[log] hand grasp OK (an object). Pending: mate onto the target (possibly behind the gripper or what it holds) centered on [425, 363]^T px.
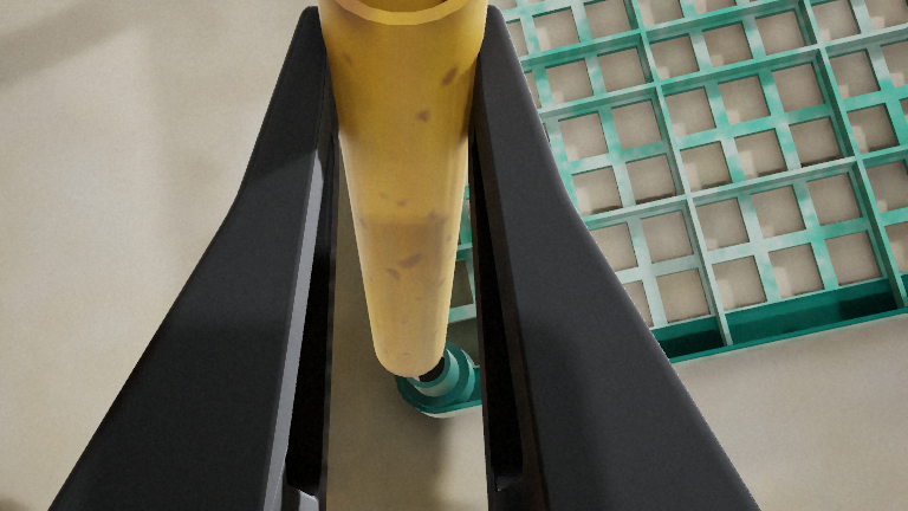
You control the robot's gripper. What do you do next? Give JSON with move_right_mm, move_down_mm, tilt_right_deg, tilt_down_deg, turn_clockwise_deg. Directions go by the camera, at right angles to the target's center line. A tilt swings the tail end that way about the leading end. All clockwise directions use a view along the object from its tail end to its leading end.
{"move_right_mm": -0.6, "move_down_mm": 0.7, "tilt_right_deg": -9, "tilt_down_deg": 5, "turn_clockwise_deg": 0}
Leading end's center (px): (409, 342)
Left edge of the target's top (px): (401, 363)
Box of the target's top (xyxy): [401, 338, 450, 387]
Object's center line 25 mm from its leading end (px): (409, 319)
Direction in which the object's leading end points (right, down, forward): [-0.04, 0.32, 0.95]
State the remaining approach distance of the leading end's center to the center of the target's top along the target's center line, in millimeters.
Unclear when looking along the axis: roughly 31 to 63 mm. A look from the side would help.
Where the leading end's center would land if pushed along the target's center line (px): (427, 360)
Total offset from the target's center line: 0.9 mm
